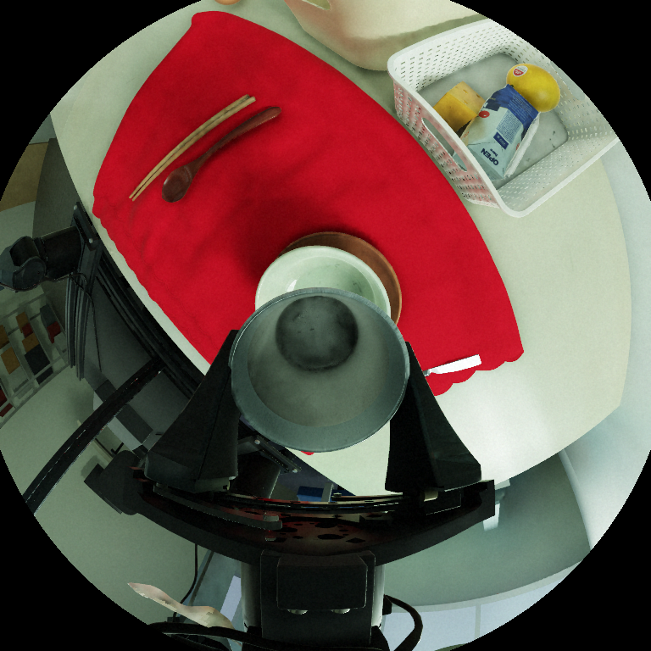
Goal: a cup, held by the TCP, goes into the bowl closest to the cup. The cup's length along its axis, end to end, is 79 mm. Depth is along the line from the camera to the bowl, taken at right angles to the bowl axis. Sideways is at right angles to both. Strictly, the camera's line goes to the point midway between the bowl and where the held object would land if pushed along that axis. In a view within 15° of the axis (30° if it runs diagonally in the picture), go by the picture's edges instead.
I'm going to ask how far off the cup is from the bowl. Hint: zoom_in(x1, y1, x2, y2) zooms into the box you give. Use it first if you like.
zoom_in(150, 160, 480, 490)
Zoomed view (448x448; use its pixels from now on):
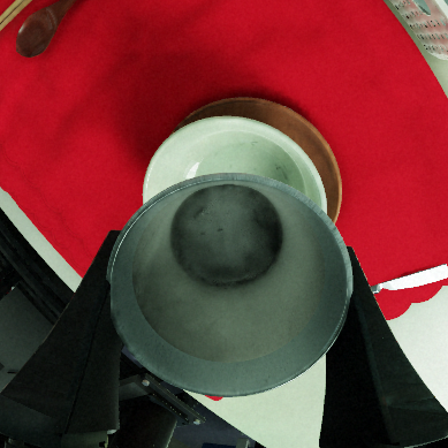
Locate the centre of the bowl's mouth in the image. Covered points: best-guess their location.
[229, 213]
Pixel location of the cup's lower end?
[226, 236]
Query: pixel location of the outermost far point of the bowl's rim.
[198, 276]
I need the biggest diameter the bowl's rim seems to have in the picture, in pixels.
179 px
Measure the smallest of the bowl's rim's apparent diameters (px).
159 px
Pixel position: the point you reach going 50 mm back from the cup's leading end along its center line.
[228, 269]
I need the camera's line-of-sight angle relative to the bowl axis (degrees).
28°
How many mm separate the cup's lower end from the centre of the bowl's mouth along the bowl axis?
45.3 mm
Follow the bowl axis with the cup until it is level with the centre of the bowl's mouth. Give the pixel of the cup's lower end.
[242, 202]
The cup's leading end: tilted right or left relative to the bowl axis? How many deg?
Left, 7°
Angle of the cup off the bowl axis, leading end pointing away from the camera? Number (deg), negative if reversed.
19
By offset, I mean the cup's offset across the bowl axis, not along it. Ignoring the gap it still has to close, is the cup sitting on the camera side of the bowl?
Yes
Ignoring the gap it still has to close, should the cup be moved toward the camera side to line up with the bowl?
No
